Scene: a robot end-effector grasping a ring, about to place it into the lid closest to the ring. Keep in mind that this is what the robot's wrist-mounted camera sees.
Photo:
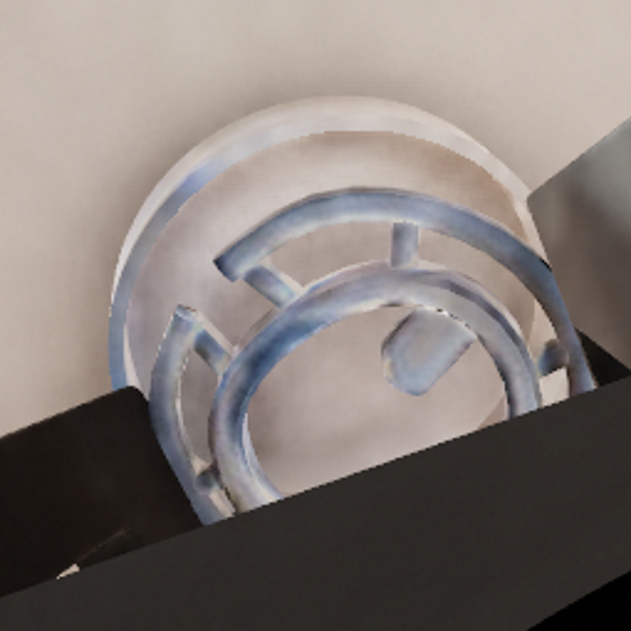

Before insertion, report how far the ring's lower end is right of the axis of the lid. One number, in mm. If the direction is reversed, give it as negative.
-0.5
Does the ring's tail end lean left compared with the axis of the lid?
Yes
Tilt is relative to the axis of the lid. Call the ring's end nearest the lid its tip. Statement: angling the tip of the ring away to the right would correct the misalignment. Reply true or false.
false
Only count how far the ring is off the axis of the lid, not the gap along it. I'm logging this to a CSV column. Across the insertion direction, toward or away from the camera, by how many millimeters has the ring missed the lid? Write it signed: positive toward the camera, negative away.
2.7
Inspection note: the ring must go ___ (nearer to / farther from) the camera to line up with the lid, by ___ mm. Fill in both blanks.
Farther from, 2.7 mm
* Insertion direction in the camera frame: [-0.19, -0.38, 0.91]
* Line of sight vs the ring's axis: 28.4°
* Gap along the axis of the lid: 17.3 mm
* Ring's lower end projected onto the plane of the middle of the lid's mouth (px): (335, 323)
